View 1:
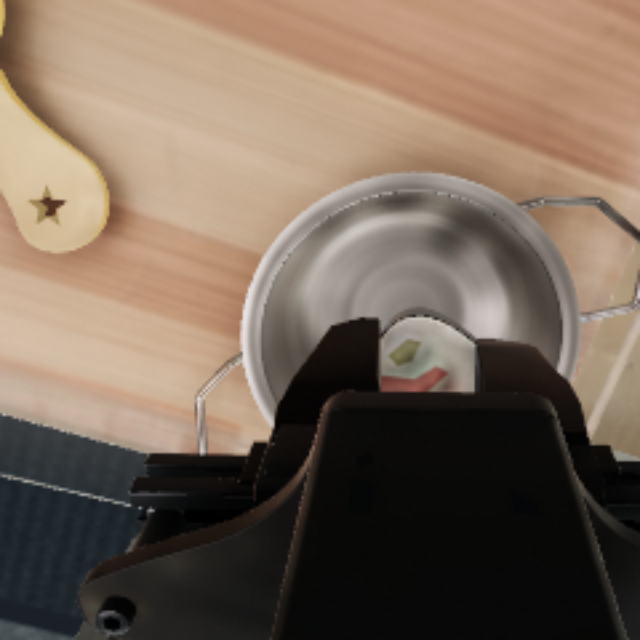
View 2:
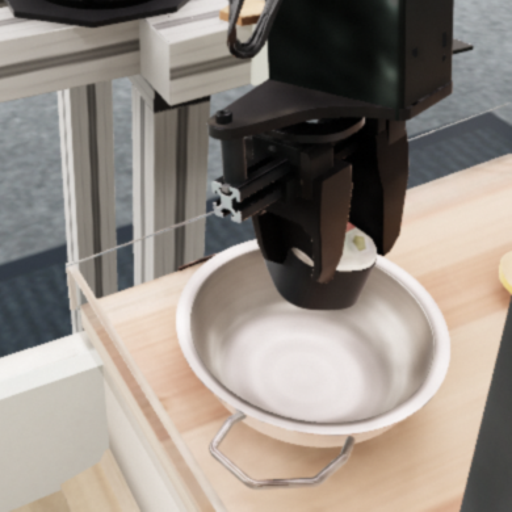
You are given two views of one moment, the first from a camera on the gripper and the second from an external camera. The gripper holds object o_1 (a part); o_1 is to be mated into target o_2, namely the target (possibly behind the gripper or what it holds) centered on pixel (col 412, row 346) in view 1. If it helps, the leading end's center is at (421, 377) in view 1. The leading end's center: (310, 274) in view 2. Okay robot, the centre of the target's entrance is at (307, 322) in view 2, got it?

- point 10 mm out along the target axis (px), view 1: (415, 358)
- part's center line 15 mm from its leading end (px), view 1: (422, 390)
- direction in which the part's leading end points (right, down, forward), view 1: [0.05, -0.10, 0.99]
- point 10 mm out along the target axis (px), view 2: (309, 301)
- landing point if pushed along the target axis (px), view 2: (306, 322)
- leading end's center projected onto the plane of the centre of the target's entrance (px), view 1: (414, 347)

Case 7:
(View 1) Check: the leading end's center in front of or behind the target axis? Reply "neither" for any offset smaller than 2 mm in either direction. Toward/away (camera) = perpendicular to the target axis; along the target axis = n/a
neither

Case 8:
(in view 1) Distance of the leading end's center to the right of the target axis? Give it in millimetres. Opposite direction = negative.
0.4

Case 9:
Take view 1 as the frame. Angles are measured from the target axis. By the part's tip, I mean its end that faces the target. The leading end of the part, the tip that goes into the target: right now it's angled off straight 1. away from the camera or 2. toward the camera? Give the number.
1
